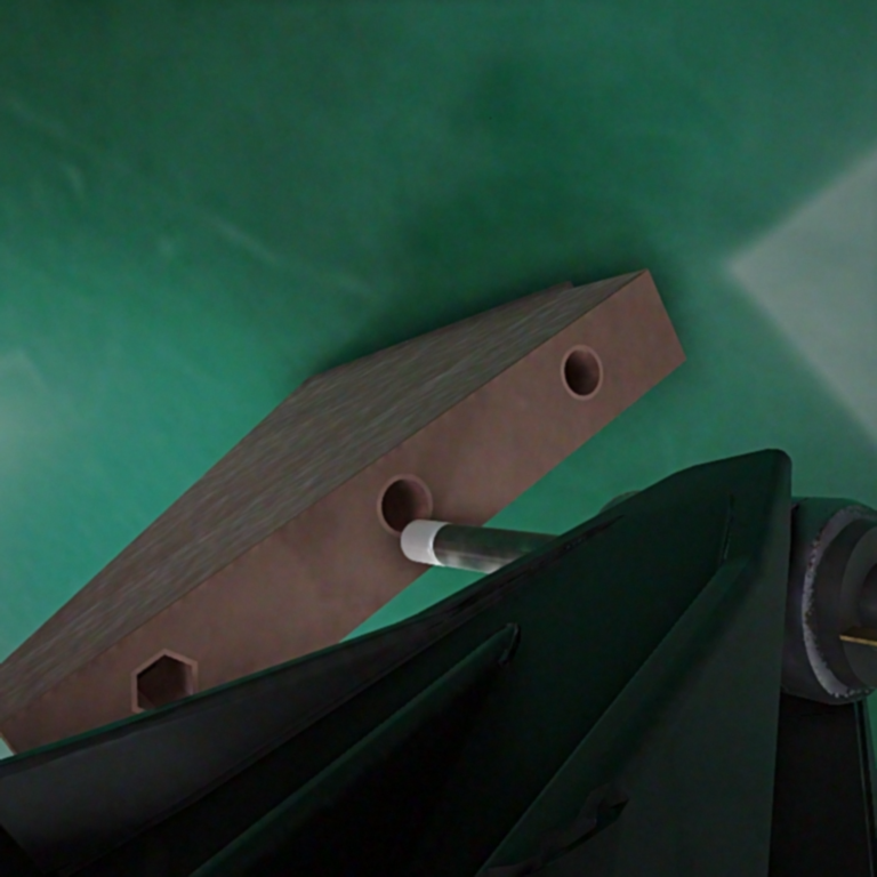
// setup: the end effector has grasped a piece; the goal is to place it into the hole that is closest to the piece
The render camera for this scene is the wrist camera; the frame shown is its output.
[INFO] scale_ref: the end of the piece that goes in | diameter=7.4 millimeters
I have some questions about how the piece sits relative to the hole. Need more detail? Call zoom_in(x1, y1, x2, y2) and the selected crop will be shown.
zoom_in(350, 460, 530, 640)
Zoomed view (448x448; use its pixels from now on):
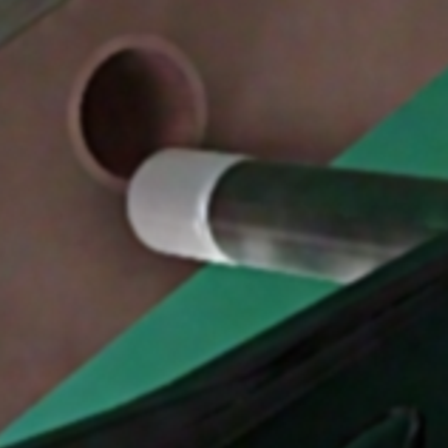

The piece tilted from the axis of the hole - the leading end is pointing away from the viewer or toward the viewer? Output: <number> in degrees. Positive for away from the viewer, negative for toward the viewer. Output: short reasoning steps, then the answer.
Leading end at (165, 199)
20 mm back along its center line: (338, 224)
If it were straight, that would be at (323, 223)
The difference has a component of 15.6 px away from the viewer
At about 12.79 px/mm, that's 15.6 / 12.79 = 1.2 mm
Its tail end leans asin(1.2 / 20) = 3° that way, so its leading end points toward the viewer
So: -3

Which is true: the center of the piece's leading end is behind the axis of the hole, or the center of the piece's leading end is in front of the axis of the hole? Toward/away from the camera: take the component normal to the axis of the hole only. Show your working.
Leading end at (165, 199), hole at (138, 113)
Gap along the axis ≈ 2.6 mm
Pushed straight in, it lands at (147, 196)
Its miss has a component of 18.3 px away from the viewer
Scale that way ≈ 11.89 px/mm
Offset = 18.3 / 11.89 = 1.5 mm
So: behind
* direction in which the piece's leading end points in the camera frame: [-0.58, 0.02, 0.82]
